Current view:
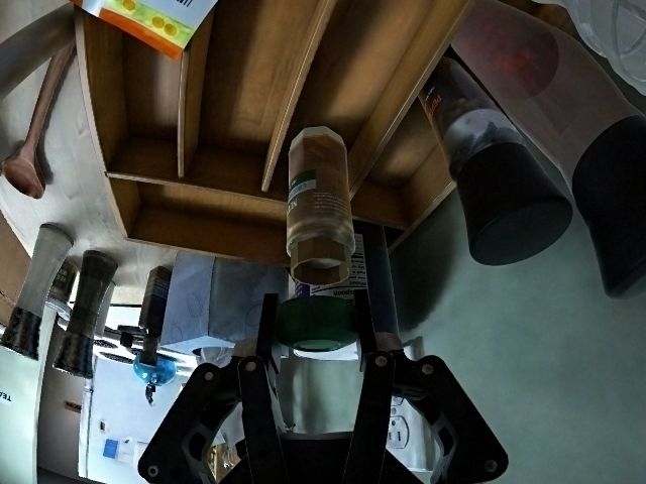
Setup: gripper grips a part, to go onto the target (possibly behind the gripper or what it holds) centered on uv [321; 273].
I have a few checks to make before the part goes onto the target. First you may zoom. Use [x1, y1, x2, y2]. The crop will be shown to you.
[220, 240, 380, 400]
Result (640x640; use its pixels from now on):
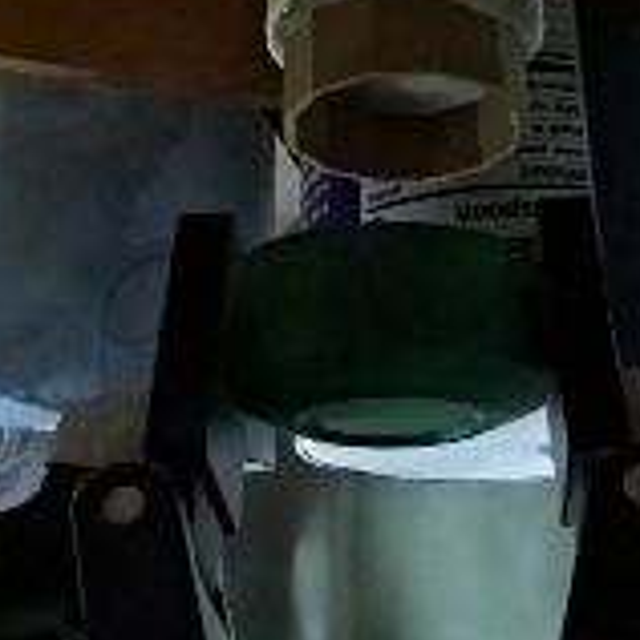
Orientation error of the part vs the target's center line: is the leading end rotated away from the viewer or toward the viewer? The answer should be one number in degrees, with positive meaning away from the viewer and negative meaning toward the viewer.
+1
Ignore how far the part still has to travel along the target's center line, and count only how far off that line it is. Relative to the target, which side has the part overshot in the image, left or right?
Left
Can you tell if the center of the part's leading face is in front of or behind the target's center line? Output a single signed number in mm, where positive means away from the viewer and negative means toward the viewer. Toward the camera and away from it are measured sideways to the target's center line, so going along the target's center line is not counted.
-6.8
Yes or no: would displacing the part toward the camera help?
No
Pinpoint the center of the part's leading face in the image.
(388, 284)
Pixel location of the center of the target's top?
(405, 132)
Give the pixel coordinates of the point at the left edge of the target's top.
(280, 135)
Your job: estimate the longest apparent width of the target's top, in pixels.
246
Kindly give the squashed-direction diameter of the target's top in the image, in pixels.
112
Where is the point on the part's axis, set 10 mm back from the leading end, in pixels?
(390, 359)
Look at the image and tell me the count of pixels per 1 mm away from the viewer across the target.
3.2
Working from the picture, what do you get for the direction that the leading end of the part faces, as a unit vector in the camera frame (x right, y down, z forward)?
[-0.02, -0.82, 0.57]
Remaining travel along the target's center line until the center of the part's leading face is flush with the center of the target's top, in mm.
25.3 mm
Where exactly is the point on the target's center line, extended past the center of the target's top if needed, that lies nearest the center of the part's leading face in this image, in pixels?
(410, 301)
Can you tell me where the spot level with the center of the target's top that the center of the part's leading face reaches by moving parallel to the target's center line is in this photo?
(385, 110)
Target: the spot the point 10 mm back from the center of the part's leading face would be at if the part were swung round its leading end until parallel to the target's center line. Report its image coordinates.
(390, 359)
